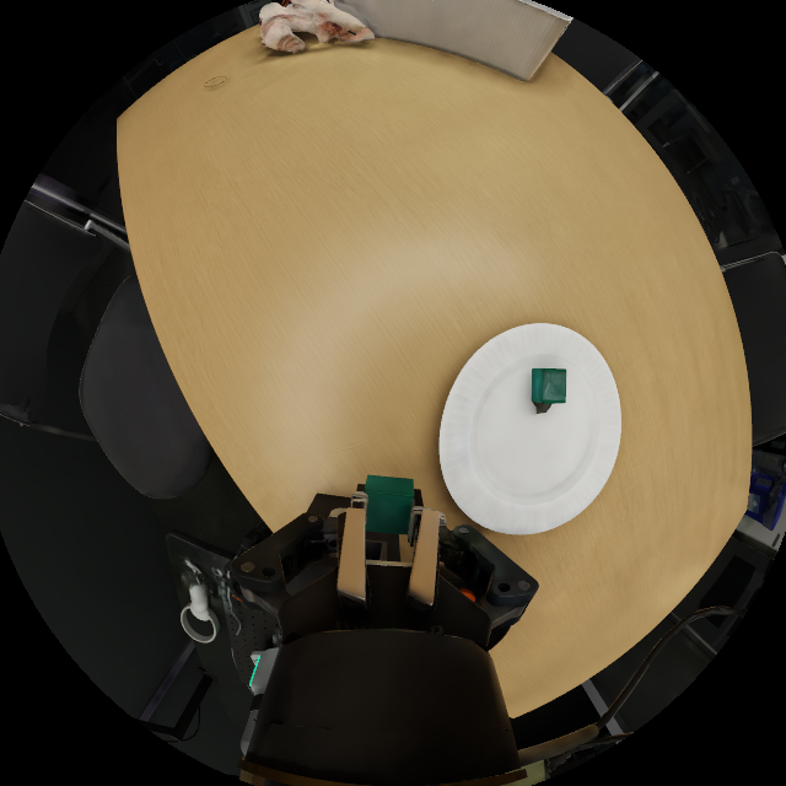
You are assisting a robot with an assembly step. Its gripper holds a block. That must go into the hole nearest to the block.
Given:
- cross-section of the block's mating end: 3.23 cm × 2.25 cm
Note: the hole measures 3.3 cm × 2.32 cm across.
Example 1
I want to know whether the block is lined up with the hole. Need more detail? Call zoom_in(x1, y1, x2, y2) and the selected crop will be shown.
zoom_in(290, 420, 470, 600)
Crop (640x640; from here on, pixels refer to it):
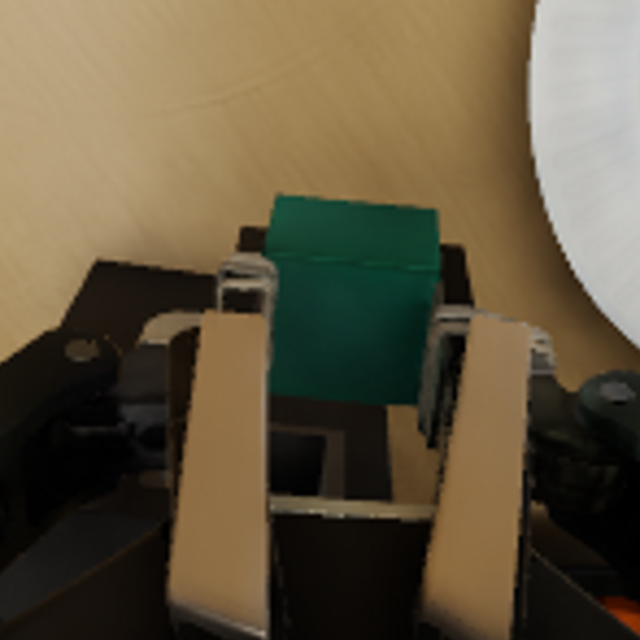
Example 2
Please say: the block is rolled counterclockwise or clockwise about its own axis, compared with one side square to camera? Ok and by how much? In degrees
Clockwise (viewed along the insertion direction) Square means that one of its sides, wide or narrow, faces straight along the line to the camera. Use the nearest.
0 degrees
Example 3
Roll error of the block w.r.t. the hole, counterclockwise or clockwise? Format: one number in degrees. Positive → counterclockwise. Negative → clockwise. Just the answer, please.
-2
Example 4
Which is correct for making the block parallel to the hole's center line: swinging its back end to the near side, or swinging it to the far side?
far side
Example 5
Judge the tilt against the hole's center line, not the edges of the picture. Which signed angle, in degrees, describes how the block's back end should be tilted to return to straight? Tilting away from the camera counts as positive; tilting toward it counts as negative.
+10°
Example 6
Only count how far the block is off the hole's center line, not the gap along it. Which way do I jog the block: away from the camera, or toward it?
toward
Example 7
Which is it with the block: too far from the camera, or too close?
Too far from the camera, 2.5 mm.
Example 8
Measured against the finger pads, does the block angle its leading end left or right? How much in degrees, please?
right, 1 degree
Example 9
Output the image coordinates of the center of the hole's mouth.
(247, 457)
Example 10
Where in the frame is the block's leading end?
(339, 366)
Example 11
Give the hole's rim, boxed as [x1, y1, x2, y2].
[160, 418, 326, 497]
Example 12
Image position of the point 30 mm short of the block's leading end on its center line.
(351, 246)
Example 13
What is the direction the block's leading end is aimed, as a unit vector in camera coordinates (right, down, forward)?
[-0.09, 0.97, 0.24]
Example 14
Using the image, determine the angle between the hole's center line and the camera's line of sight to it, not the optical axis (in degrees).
54 degrees
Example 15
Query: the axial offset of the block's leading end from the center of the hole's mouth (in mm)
24.0 mm
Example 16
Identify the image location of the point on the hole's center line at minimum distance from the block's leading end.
(254, 363)
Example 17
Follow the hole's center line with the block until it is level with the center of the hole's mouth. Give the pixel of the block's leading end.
(328, 459)
